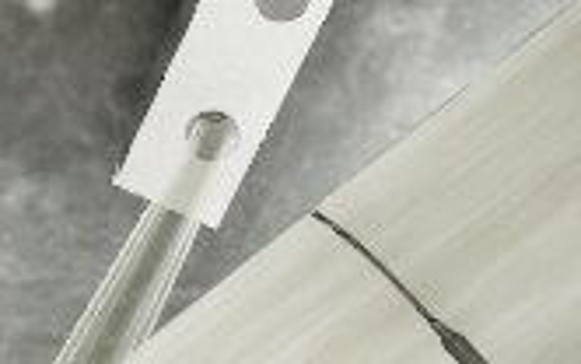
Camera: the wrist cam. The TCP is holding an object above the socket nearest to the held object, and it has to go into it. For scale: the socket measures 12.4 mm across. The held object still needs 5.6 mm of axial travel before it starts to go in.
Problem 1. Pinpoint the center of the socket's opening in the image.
[211, 136]
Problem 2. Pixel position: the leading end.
[215, 137]
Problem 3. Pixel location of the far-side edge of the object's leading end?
[214, 158]
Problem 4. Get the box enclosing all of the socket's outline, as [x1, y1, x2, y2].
[184, 110, 239, 161]
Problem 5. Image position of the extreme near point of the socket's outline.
[213, 109]
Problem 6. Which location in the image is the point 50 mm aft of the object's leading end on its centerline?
[176, 212]
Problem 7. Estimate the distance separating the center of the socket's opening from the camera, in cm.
28.1 cm
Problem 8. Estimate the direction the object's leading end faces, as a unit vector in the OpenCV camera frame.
[0.29, -0.21, 0.93]
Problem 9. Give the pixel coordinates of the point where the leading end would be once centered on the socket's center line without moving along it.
[211, 144]
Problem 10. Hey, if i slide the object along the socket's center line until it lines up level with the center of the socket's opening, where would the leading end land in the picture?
[215, 128]
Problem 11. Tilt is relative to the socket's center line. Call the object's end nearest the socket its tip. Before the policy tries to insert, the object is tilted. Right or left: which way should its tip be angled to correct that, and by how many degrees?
Left, 7 degrees
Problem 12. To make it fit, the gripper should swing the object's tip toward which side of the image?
Left
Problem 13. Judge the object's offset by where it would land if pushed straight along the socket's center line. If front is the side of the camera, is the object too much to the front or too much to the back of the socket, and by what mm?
Too much to the front, 1.7 mm.
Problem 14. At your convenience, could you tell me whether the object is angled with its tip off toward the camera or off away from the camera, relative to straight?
Away
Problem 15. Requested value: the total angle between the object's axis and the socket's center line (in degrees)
8 degrees
